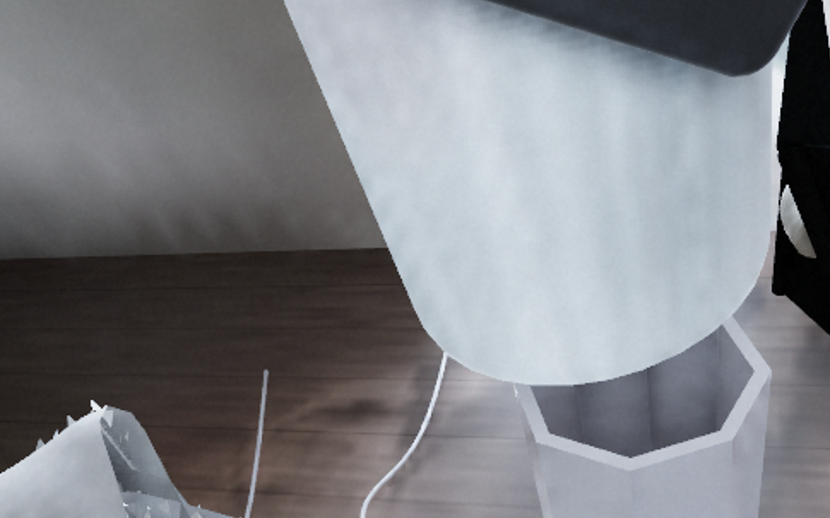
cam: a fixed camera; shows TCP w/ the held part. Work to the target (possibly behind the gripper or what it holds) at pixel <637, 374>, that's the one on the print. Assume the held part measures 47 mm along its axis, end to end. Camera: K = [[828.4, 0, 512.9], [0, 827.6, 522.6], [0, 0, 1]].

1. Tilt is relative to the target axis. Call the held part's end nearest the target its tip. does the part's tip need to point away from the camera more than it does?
no

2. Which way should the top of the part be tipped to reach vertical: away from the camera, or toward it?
away

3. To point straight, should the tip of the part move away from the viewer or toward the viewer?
toward

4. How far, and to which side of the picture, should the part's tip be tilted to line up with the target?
4° to the left

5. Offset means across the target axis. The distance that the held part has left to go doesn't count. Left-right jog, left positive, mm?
-3.6 mm

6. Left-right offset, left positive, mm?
3.6 mm

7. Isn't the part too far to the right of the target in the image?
No
